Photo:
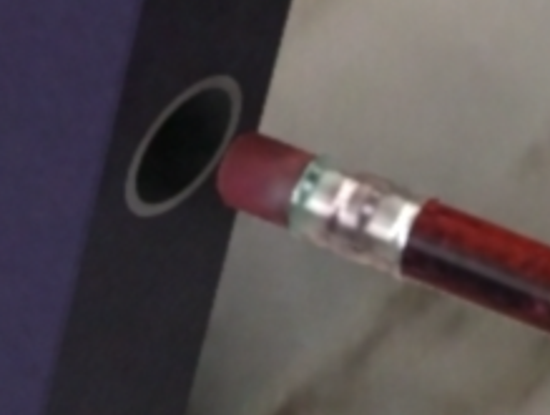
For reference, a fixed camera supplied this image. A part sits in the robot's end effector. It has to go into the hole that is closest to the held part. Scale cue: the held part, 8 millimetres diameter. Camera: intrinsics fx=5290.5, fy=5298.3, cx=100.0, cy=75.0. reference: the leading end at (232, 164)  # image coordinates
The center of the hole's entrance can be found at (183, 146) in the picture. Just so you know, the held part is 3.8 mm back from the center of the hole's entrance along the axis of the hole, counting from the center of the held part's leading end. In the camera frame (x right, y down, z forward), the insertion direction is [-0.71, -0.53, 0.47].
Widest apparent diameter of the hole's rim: 139 px
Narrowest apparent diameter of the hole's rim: 62 px
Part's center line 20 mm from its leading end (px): (426, 241)
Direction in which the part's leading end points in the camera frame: [-0.86, -0.34, 0.38]
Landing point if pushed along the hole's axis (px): (202, 142)
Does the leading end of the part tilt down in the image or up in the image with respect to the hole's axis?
Down
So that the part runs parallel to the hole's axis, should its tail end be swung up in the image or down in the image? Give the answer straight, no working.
Down
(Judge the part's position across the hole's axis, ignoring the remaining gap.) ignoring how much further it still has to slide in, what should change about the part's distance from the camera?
make it closer
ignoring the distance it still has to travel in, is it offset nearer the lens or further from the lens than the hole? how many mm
further from the lens, 2.6 mm
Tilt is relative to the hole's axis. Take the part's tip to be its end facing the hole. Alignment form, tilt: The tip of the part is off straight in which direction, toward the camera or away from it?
The tip is off straight by 4° toward the camera.
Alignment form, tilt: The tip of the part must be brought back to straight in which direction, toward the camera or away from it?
The tip must be brought back 4° away from the camera.
